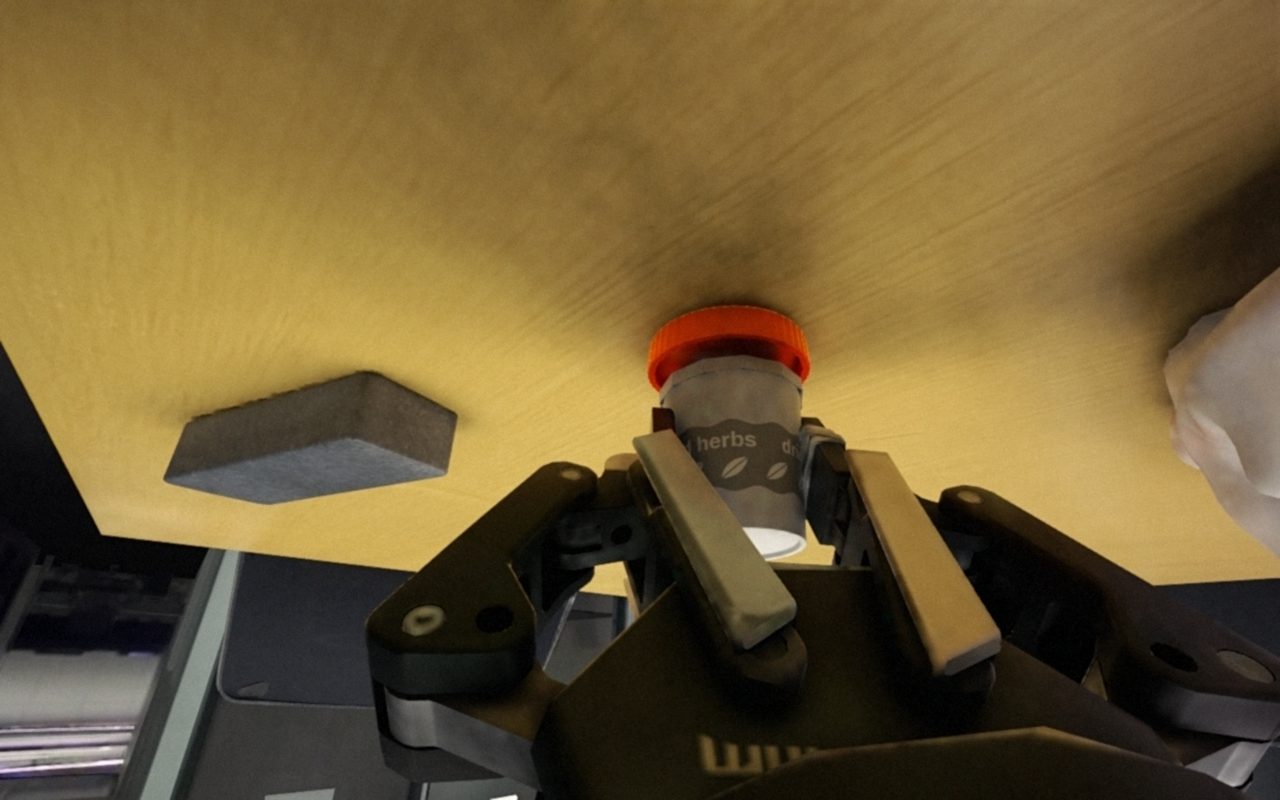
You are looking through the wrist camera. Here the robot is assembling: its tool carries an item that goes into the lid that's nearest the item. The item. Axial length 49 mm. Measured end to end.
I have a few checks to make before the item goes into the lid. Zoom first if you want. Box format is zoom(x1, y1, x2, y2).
zoom(590, 250, 900, 560)
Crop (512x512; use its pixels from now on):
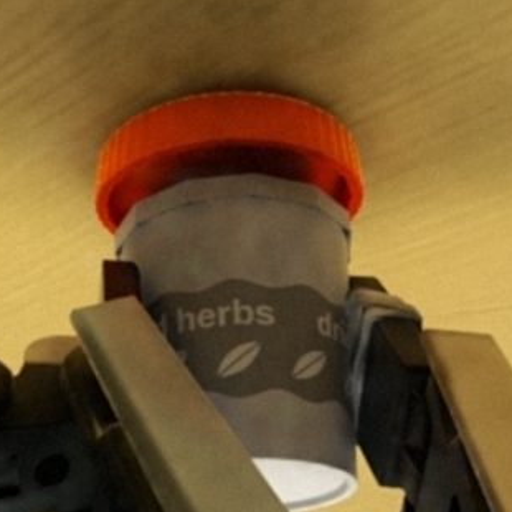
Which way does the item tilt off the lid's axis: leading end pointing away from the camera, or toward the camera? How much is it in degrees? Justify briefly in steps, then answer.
If it were straight, the item would be seen about 64° from end-on
It's seen about 60° from end-on
Its back end leans 64 - 60 = 4° toward the camera, so its leading end points away from the camera
Final answer: away, 4 degrees
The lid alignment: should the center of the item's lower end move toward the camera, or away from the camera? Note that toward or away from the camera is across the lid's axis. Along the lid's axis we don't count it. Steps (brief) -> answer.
Leading end at (231, 238), lid at (227, 208)
Gap along the axis ≈ 4.9 mm
Pushed straight in, it lands at (230, 215)
Its miss has a component of 7.7 px away from the camera
Scale that way ≈ 2.35 px/mm
Offset = 7.7 / 2.35 = 3.3 mm
Final answer: toward
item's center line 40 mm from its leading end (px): (243, 436)
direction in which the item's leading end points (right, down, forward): [0.02, -0.87, 0.49]
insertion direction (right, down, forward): [0.03, -0.90, 0.43]
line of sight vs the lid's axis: 62 degrees
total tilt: 4 degrees
